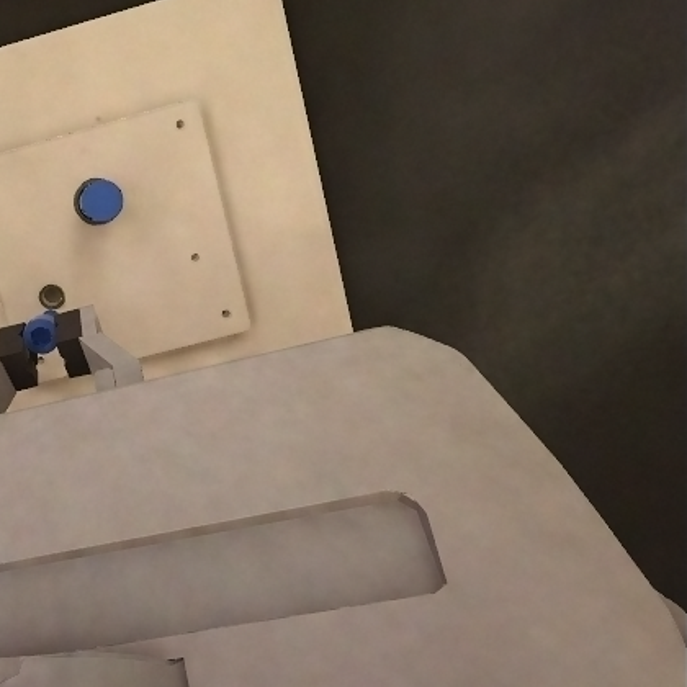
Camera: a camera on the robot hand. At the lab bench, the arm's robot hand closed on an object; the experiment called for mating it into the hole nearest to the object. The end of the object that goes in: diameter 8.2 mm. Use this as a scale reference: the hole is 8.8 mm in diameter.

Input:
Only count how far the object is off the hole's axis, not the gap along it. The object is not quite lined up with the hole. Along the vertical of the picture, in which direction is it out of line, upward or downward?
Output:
Downward

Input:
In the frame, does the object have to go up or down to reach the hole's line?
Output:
It has to go up in the frame.

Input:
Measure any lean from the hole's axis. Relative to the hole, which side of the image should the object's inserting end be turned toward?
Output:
Left

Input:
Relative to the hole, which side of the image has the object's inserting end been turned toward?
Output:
Right

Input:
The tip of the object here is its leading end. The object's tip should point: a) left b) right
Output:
a
